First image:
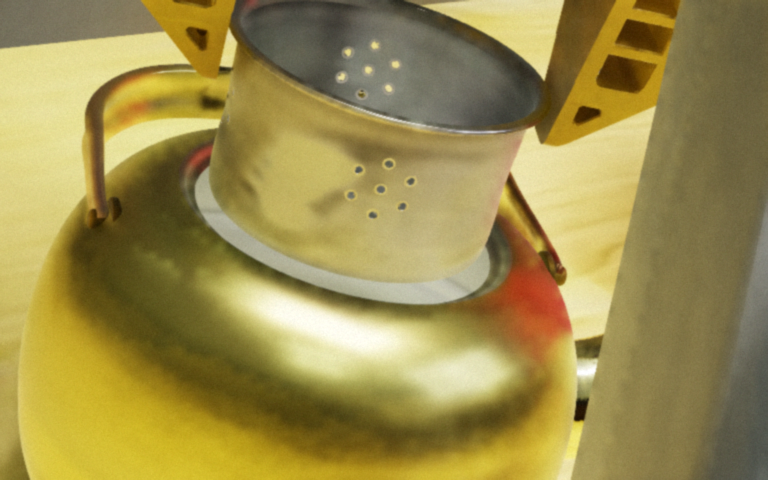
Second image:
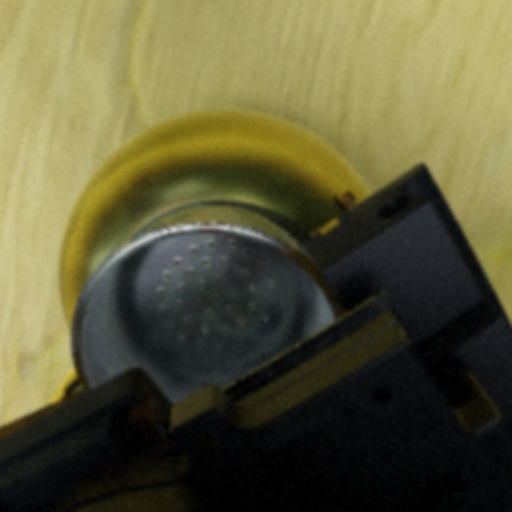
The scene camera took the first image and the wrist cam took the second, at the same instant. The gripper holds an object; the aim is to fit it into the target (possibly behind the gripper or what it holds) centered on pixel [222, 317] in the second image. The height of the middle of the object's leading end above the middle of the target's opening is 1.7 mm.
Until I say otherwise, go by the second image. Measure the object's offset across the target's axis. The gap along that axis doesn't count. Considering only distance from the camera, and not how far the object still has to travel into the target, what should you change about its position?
Move it farther from the camera

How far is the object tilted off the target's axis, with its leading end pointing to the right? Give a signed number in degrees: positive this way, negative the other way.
0

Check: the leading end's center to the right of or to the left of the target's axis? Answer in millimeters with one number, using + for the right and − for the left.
-3.0
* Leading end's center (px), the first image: [342, 220]
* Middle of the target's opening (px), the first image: [348, 214]
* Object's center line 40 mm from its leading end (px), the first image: [388, 64]
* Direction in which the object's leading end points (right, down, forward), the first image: [-0.26, 0.86, 0.43]
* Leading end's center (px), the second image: [214, 298]
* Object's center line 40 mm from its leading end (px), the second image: [209, 351]
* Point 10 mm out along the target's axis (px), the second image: [221, 329]
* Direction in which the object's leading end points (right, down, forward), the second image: [0.03, -0.14, 0.99]
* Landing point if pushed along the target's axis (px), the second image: [215, 296]
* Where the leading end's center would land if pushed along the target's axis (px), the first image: [340, 227]
